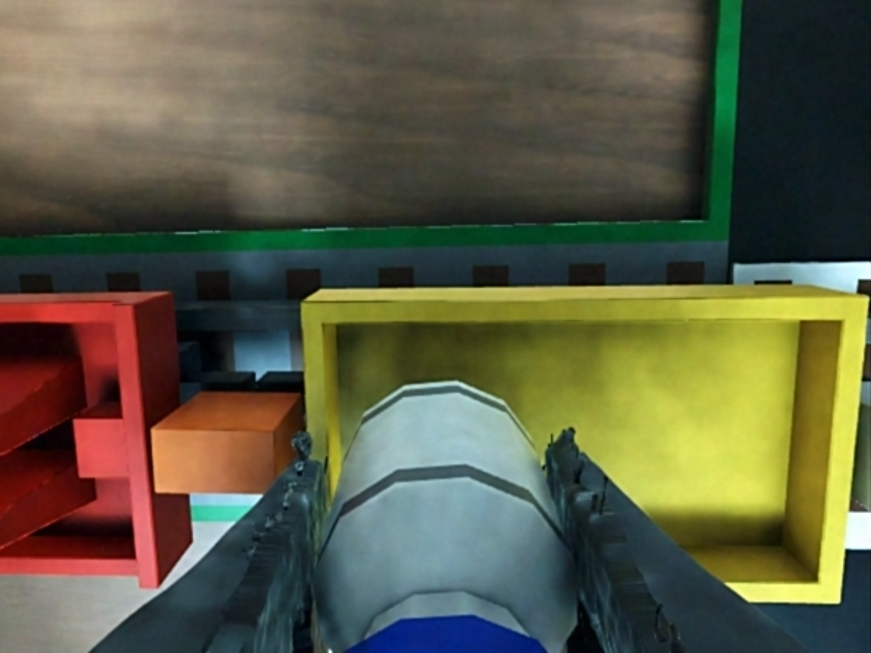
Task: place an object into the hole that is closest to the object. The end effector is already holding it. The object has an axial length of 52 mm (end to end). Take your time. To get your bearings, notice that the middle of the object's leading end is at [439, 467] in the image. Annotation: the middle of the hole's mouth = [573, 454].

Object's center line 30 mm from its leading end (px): [444, 597]
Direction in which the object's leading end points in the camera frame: [0.04, -0.27, 0.96]
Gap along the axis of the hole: 5 mm
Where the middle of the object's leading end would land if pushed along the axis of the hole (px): [439, 456]
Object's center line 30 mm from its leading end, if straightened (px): [439, 569]
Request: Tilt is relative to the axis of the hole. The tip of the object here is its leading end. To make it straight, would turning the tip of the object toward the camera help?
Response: No
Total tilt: 7 degrees
